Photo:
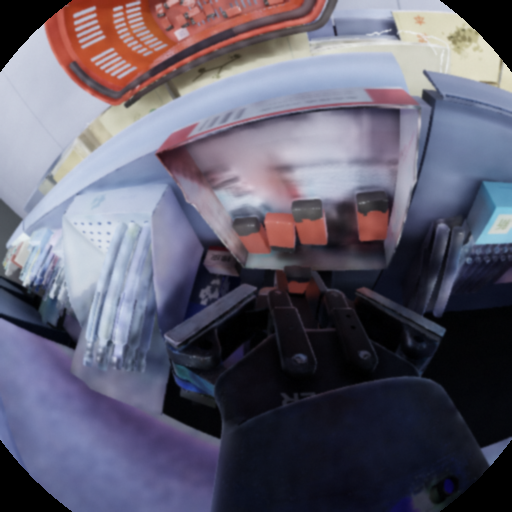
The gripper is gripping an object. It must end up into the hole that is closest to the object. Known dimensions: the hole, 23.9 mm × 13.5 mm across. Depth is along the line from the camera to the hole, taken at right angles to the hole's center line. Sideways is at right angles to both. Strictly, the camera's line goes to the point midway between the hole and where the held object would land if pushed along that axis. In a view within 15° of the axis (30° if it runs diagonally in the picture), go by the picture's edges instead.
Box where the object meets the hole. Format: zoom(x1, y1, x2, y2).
zoom(250, 230, 350, 330)
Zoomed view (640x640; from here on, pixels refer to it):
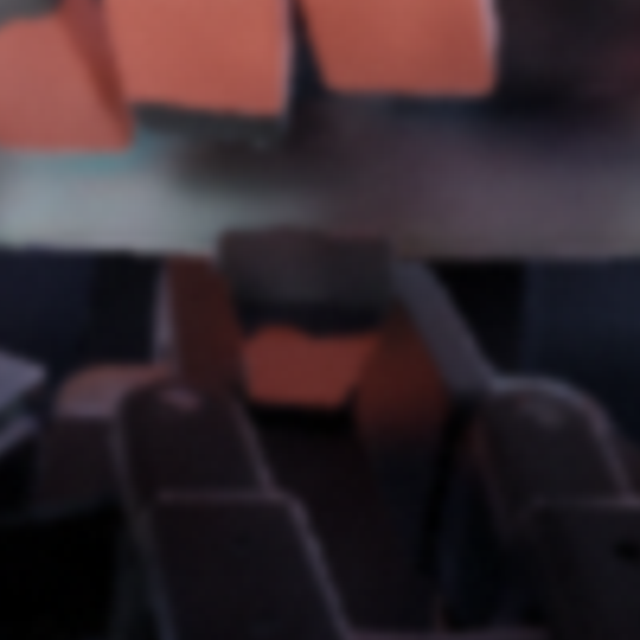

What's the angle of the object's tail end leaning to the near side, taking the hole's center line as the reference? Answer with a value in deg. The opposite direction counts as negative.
16

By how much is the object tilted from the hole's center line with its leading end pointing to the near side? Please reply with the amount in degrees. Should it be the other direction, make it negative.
-16
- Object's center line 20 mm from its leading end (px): [283, 325]
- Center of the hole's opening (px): [276, 389]
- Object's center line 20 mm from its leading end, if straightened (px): [232, 308]
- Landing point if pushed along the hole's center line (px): [275, 384]

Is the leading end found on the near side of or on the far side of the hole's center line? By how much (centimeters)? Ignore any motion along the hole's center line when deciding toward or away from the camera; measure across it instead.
0.08 cm to the far side

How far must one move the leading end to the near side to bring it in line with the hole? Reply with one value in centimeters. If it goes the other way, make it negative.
0.08

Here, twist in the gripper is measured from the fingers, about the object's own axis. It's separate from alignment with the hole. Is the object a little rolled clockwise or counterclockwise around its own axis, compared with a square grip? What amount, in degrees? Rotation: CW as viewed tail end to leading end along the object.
0°
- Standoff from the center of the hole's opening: 0.65 cm

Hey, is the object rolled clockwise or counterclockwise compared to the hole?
Counterclockwise
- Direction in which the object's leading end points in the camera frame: [0.04, 0.40, 0.91]
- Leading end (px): [265, 367]
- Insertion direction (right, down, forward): [0.36, 0.51, 0.78]
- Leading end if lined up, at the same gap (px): [266, 372]

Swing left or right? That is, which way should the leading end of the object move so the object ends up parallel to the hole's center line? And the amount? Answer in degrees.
13° right

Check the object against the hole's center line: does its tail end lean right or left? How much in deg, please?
13° right
